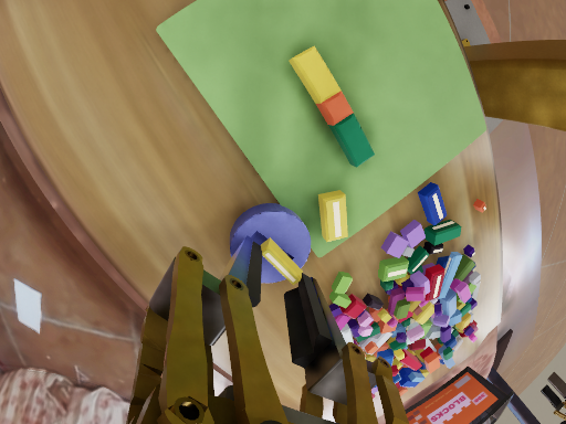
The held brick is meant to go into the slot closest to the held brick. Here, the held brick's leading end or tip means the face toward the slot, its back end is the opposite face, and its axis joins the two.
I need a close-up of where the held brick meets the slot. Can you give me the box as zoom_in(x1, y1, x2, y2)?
zoom_in(220, 220, 340, 340)
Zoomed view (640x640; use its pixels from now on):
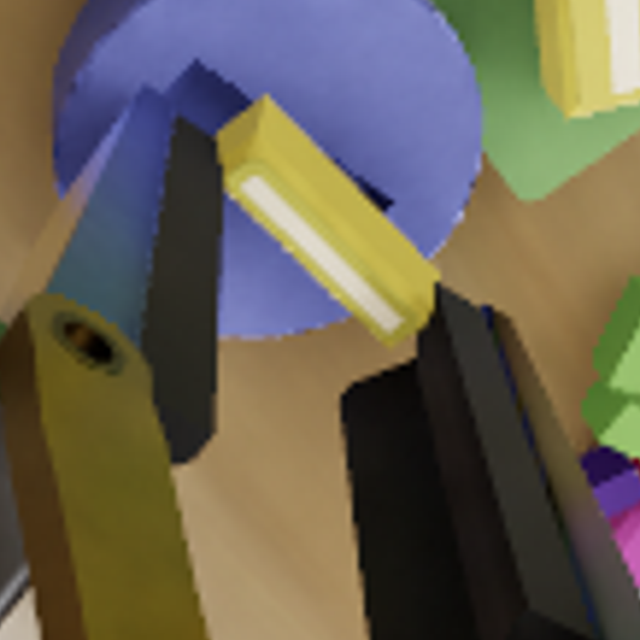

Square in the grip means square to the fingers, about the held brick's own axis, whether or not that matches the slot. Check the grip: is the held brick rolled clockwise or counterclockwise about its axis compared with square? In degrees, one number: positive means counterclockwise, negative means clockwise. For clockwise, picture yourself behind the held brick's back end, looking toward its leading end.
-13.2

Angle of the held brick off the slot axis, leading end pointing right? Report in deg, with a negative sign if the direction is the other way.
14.6

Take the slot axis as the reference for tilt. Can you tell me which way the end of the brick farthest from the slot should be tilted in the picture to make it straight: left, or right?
Right

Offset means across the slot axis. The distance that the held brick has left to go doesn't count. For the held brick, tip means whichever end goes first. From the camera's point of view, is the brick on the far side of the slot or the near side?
The far side

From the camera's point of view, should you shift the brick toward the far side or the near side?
The near side

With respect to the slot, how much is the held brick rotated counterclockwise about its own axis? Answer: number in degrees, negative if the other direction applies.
-6.4

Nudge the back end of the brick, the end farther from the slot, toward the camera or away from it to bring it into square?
Away from it

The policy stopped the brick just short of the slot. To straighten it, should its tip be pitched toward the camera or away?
Its tip should be pitched toward the camera.

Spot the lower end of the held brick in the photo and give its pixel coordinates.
(331, 204)

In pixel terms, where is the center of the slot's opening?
(274, 159)

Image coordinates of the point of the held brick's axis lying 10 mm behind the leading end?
(325, 247)

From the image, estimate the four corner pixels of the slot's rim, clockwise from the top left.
(195, 58), (394, 202), (347, 251), (146, 113)

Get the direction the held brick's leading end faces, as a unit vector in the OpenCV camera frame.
[0.06, -0.35, 0.93]

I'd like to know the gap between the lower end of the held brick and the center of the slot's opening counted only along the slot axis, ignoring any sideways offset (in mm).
5.6 mm

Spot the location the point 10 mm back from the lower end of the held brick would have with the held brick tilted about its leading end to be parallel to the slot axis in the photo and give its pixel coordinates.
(348, 247)

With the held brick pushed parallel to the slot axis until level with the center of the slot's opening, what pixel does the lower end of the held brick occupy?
(321, 182)
